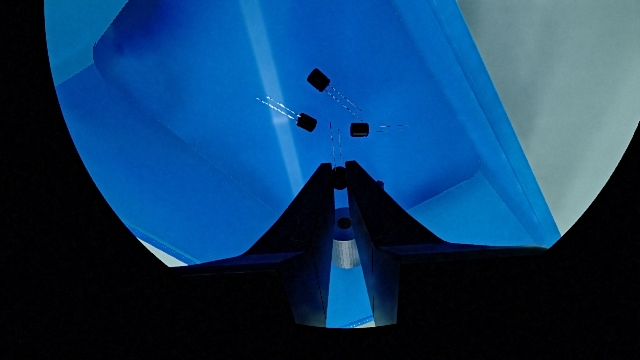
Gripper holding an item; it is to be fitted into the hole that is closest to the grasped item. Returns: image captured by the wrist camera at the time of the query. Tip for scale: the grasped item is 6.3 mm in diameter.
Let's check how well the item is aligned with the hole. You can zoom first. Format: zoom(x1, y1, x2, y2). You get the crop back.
zoom(270, 120, 450, 300)
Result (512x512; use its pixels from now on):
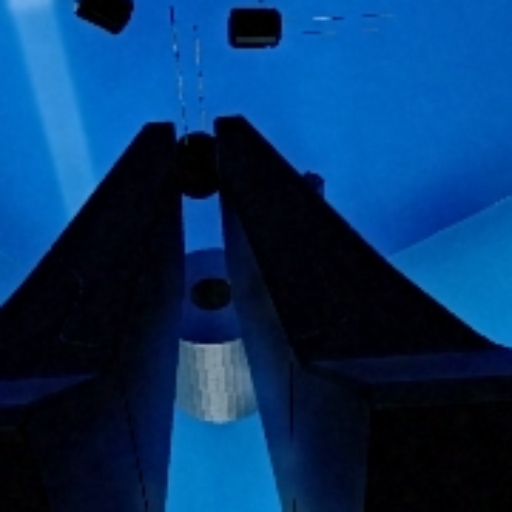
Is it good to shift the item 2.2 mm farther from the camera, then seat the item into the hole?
No. Swing the item's rear end 2.6° closer to the camera, pivoting on its leading end. Then make that move, and slide it straight in.
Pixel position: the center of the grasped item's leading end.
(200, 187)
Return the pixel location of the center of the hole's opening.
(211, 293)
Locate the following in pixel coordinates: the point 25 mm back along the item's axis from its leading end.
(185, 33)
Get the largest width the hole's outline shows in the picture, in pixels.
44 px
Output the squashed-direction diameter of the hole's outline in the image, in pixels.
33 px
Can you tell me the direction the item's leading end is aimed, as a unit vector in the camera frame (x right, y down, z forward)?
[0.12, 0.79, 0.60]
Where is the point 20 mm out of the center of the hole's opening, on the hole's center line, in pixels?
(201, 204)
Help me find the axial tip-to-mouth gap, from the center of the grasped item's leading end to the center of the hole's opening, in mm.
25.3 mm
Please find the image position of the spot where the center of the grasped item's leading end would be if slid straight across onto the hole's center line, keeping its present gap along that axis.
(198, 177)
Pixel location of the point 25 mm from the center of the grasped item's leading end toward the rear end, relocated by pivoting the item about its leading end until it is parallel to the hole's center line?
(184, 38)
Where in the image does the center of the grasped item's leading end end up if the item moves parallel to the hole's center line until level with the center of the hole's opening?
(213, 303)
